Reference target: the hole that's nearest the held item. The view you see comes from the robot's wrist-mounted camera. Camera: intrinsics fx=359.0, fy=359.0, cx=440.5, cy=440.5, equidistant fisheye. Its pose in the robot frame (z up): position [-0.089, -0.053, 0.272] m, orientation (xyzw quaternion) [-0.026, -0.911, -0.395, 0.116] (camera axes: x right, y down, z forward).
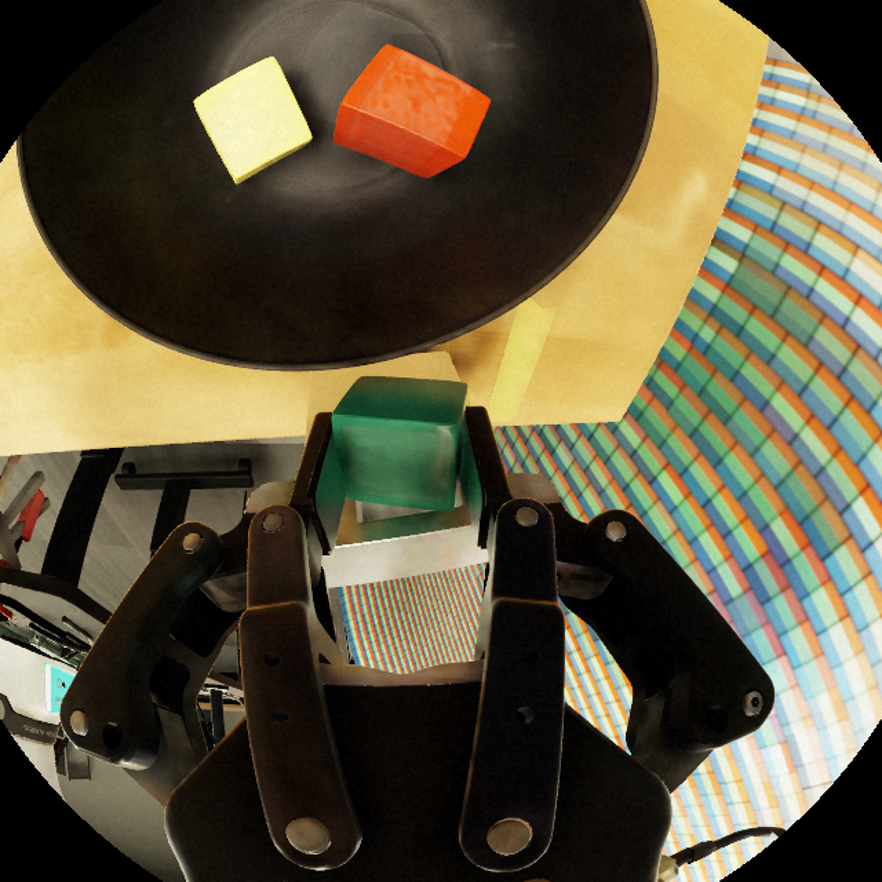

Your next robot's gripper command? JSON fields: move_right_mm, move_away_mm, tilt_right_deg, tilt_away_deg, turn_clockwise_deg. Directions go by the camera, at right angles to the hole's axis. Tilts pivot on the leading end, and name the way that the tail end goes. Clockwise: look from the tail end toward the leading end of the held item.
{"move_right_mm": -0.1, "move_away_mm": 3.3, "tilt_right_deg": -1, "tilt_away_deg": -10, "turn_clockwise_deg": -19}
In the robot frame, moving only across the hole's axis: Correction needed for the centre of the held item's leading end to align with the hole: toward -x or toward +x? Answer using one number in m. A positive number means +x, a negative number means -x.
-0.0004
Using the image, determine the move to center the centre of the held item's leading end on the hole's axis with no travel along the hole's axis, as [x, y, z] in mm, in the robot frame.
[-0.4, 0.0, -3.3]
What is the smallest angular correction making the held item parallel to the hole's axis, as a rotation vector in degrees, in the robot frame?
[-10, 0, 2]
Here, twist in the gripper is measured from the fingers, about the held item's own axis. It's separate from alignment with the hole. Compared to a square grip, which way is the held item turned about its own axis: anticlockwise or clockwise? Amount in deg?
Clockwise, 10 deg
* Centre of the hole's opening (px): (407,484)
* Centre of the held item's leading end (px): (407,484)
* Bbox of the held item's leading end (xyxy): [346, 457, 462, 515]
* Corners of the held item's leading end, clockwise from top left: (364,457), (462,466), (458,515), (346,502)
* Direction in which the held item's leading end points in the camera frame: [-0.04, 0.80, 0.60]
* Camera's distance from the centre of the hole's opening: 12.5 cm
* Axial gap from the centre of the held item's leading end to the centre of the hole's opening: 0.0044 m
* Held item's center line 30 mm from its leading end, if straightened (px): (404,417)
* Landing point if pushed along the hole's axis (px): (407,491)
